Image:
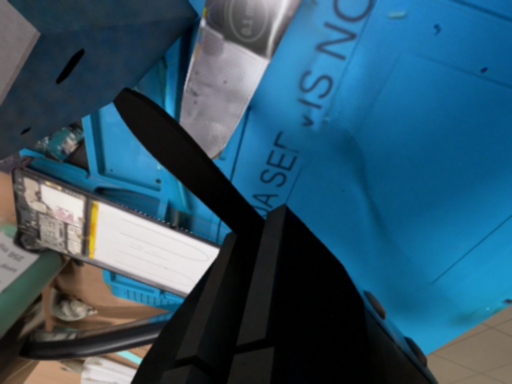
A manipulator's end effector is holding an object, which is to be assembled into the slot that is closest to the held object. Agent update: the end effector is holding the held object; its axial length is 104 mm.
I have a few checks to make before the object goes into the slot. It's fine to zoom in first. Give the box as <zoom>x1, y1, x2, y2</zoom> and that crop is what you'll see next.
<zoom>10, 0, 320, 310</zoom>
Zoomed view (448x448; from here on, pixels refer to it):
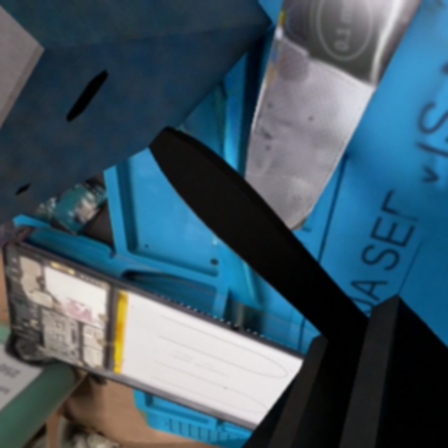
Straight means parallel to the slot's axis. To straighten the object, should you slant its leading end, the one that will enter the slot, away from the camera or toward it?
toward
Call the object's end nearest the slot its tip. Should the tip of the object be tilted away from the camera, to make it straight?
No
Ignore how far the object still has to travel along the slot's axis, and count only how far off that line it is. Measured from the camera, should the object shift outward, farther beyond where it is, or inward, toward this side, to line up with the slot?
Outward
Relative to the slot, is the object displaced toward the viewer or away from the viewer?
Toward the viewer
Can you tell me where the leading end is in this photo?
[159, 136]
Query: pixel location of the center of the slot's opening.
[86, 97]
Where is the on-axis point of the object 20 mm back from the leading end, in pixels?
[254, 233]
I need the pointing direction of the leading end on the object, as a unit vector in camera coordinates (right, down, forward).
[-0.63, -0.70, -0.33]
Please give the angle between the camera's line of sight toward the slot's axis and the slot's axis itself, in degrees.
73 degrees
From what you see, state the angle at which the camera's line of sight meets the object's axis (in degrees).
77 degrees
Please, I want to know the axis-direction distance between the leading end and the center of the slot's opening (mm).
11.9 mm
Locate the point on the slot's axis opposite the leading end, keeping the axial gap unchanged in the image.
[148, 157]
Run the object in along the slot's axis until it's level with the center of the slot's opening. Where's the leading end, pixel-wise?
[88, 65]
